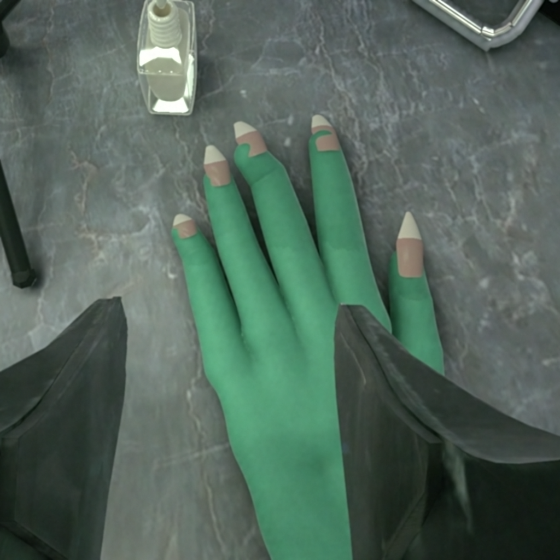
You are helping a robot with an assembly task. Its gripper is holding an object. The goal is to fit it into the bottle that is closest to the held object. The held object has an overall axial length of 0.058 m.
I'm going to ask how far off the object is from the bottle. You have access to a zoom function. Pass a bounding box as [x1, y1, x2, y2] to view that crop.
[100, 0, 200, 100]
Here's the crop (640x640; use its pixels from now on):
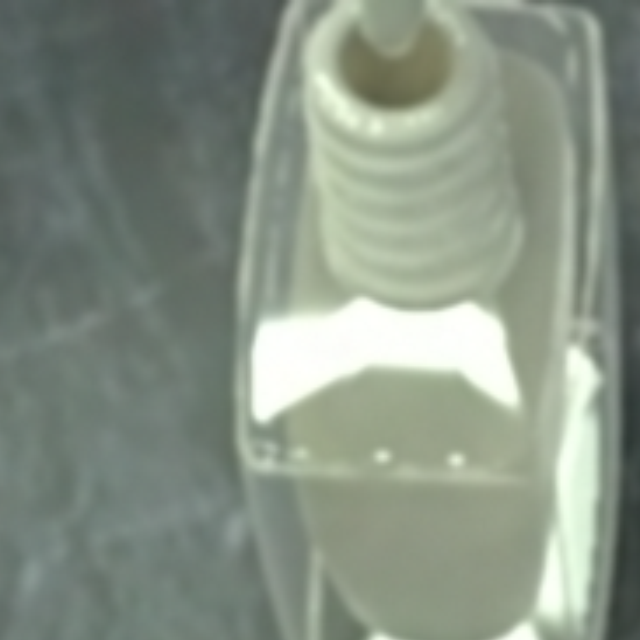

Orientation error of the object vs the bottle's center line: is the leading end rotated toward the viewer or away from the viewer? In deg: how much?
away, 7.7°

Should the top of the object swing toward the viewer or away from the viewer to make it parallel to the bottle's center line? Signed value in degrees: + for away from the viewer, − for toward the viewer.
7.7

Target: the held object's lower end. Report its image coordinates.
(396, 39)

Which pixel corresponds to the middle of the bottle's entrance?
(395, 59)

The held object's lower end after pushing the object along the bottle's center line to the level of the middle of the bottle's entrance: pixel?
(399, 53)
